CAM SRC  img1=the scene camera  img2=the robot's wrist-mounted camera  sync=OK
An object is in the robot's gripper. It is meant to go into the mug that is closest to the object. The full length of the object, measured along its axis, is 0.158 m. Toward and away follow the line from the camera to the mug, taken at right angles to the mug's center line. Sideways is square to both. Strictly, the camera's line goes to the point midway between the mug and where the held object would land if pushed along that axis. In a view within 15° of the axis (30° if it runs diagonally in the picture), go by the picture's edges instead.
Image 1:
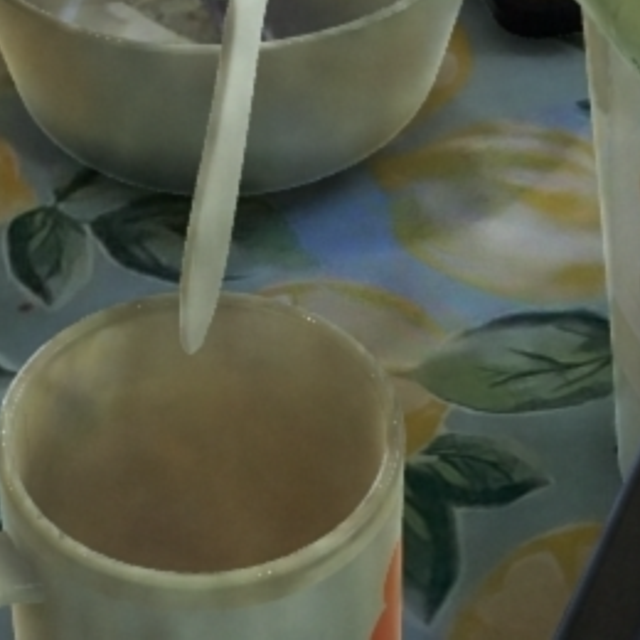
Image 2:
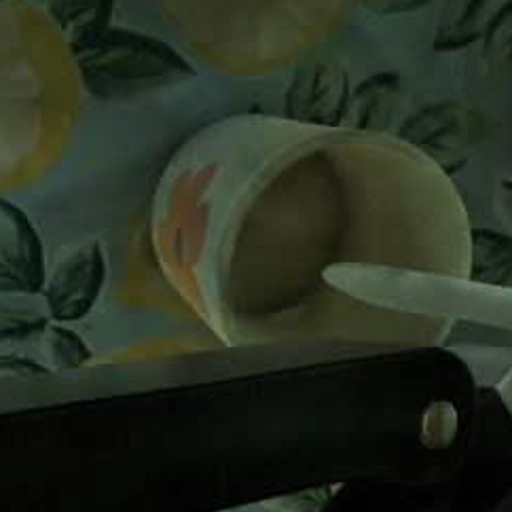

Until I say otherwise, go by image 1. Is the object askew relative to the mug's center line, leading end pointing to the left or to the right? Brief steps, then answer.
Leading end at [190, 352]
50 mm back along its center line: [222, 168]
If it were straight, that would be at [182, 164]
The difference has a component of 39.3 px to the right
At about 5.15 px/mm, that's 39.3 / 5.15 = 7.6 mm
Its tail end leans asin(7.6 / 50) = 9° that way, so its leading end points to the left
Answer: Left
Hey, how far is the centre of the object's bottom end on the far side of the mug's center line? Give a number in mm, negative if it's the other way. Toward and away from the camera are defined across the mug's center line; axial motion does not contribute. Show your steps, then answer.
Image 1: leading end at [190, 352], mug at [199, 431]
Image 2: leading end at [325, 276], mug at [352, 272]
Let g be the gap along the axis, d the offset away from image 1's camera, and s the offset to the right in image 1
s ≈ -1.1 mm
In image 1 it looks 16.0 mm out along the axis: 0.71 g + 0.71 d = 16.0
In image 2 it looks -6.2 mm out along the axis: 0.46 g - 0.86 d - 0.23 s = -6.2
Solving: g = 9.8 mm, d = 12.7 mm
Answer: 12.7
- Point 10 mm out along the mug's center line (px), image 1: [198, 395]
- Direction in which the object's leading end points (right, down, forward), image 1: [-0.14, 0.79, 0.59]
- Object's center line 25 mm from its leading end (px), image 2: [368, 283]
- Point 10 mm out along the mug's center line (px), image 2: [366, 279]
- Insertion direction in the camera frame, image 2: [-0.32, -0.22, 0.92]
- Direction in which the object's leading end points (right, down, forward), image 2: [-0.37, -0.07, 0.93]
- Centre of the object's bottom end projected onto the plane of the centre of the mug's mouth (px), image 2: [312, 268]
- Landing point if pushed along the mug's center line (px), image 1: [192, 386]
